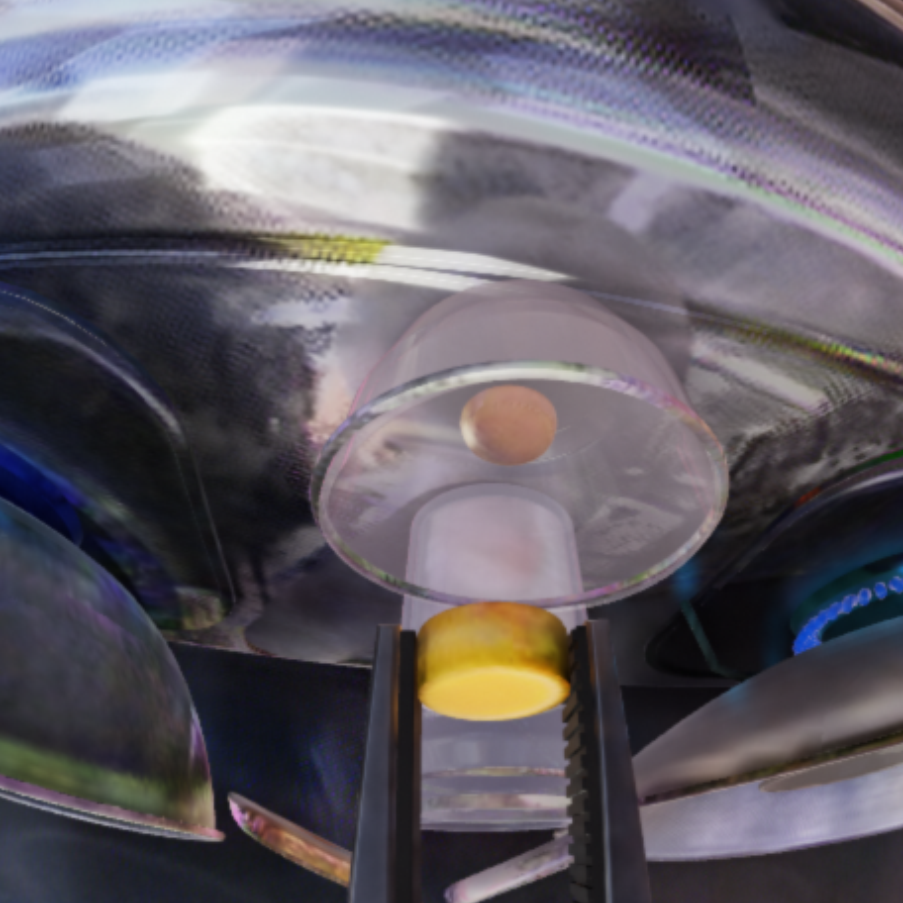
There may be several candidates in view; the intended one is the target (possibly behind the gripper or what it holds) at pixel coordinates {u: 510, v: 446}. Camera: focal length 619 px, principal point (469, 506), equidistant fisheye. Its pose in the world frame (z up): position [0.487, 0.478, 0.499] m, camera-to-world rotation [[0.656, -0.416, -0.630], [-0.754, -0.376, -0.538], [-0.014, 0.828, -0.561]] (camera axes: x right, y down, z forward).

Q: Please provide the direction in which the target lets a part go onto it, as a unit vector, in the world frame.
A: [0.00, 0.00, -1.00]

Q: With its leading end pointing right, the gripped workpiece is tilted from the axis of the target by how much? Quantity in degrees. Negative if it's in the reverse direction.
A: -0.7

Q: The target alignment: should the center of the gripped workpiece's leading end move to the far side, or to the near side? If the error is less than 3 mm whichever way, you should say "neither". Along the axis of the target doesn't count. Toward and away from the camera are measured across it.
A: near side

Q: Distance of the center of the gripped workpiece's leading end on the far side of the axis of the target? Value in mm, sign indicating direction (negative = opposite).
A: 7

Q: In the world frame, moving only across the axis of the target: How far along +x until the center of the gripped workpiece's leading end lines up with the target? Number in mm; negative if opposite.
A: 9

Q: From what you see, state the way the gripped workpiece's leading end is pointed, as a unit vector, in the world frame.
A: [-0.07, -0.05, -1.00]

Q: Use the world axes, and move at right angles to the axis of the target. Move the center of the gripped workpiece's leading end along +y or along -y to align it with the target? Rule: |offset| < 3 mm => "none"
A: none

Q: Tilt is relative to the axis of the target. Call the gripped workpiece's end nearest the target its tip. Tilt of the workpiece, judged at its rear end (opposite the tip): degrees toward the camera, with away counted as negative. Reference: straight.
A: 5.1°

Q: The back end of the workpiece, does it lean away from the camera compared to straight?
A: No

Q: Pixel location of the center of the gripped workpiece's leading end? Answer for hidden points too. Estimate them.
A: (492, 636)

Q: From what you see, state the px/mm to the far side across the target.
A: 2.6

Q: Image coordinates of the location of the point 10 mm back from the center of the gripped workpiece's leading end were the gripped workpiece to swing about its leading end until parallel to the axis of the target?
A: (492, 680)

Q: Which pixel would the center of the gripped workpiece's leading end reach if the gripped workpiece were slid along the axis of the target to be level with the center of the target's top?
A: (490, 464)

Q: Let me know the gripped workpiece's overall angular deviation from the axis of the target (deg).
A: 5.1°
